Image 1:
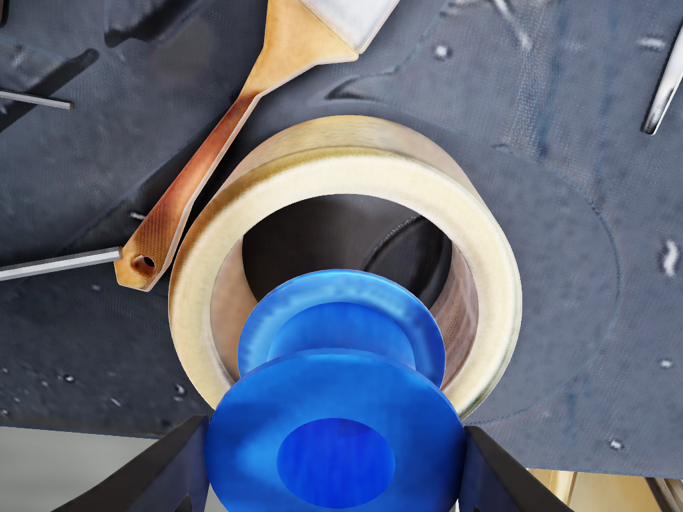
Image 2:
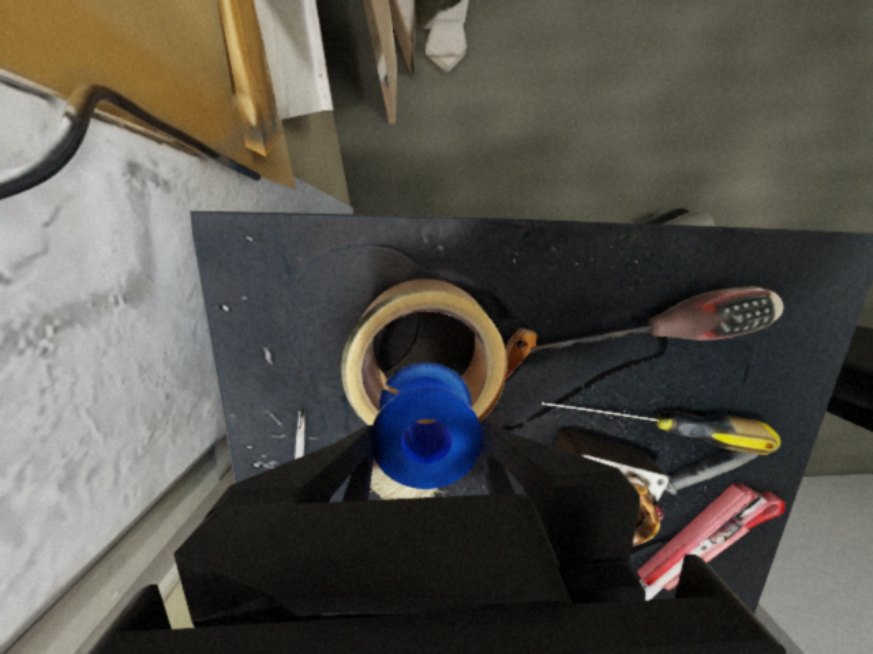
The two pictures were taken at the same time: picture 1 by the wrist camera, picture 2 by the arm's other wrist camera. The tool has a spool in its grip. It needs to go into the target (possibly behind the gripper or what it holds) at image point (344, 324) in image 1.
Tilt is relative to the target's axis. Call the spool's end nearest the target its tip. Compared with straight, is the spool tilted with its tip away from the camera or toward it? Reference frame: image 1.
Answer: It's tilted with its tip toward the camera.
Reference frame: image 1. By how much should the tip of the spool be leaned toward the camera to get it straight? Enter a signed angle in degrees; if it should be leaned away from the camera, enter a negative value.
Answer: -2°
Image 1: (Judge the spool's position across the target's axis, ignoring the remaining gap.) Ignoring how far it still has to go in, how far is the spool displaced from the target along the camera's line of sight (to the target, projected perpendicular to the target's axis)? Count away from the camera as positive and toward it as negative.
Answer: -6.2 mm
